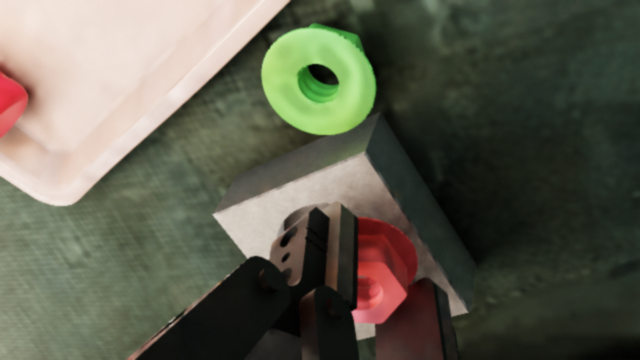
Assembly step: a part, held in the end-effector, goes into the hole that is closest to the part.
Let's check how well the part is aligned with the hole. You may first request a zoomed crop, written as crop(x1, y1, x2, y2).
crop(250, 30, 580, 360)
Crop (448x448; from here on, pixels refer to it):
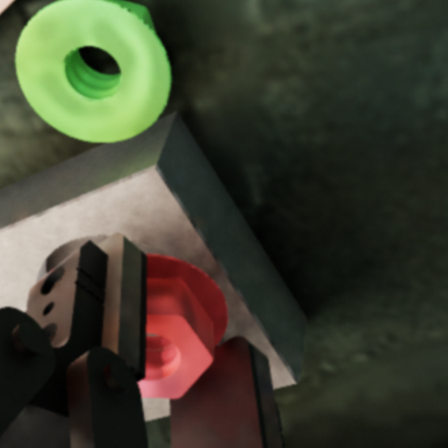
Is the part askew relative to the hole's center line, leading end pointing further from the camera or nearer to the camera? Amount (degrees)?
2 degrees further
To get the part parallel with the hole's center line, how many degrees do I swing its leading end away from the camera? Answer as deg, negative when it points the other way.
-2
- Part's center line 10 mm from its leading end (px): (148, 346)
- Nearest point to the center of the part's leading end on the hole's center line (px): (107, 332)
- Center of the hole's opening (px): (117, 304)
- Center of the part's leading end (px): (149, 313)
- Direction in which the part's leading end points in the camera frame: [0.08, -0.57, 0.81]
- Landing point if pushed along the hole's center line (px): (158, 285)
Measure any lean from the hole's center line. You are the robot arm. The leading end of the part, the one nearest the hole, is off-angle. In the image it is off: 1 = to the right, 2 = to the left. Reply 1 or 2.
2
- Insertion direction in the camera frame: [0.25, -0.56, 0.79]
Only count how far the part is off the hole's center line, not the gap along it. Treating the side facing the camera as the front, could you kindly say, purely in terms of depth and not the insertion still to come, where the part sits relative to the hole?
In front of it
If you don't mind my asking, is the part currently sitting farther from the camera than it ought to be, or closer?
closer
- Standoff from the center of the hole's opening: 0.0095 m
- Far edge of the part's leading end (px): (131, 367)
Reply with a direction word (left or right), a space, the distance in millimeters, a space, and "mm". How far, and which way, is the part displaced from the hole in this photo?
right 7.3 mm
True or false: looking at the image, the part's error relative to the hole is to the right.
True
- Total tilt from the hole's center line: 10 degrees
